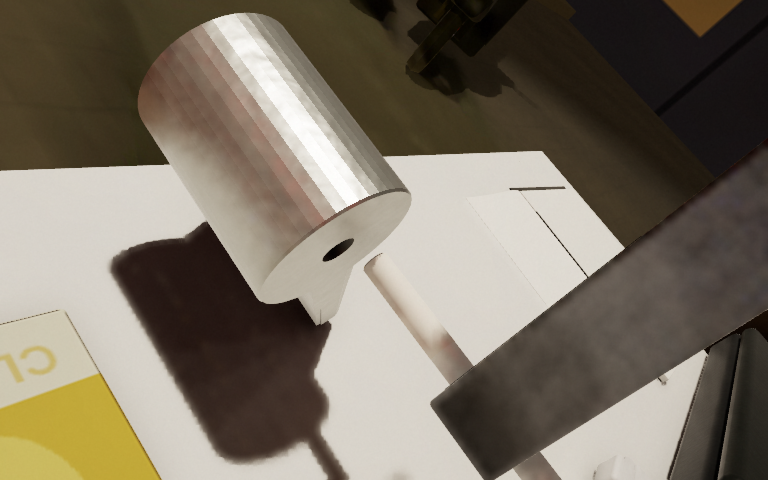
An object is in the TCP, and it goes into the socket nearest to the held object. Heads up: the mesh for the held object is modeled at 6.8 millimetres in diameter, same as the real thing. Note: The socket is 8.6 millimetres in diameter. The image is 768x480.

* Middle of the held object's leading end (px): [374, 260]
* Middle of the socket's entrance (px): [338, 250]
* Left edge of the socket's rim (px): [322, 261]
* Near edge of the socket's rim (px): [335, 246]
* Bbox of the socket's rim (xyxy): [322, 238, 354, 261]
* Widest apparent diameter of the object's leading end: 29 px
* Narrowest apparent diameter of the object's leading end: 7 px
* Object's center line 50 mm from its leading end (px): [511, 440]
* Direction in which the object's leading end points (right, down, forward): [-0.59, -0.76, 0.27]
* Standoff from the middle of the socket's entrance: 5.7 mm
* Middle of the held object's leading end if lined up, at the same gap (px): [352, 269]
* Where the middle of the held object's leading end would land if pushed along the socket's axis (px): [360, 242]
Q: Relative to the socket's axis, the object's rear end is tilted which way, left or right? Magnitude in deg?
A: Right, 1.6°
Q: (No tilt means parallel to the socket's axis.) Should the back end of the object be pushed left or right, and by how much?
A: Left, 1.6°
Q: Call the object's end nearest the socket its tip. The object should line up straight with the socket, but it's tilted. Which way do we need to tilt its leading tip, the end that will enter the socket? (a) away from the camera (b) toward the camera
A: b
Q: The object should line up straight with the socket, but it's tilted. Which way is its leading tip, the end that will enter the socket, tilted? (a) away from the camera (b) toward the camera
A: a
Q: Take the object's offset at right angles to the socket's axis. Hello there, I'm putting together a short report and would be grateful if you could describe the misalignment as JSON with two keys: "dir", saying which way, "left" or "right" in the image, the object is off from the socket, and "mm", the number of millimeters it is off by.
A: {"dir": "right", "mm": 5.3}
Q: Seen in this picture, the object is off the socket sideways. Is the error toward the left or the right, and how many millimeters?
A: Toward the right, 5.3 mm
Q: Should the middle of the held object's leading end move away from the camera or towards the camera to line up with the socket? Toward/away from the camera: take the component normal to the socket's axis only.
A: Towards
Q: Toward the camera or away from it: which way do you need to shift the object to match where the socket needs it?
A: Toward
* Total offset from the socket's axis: 7.6 mm
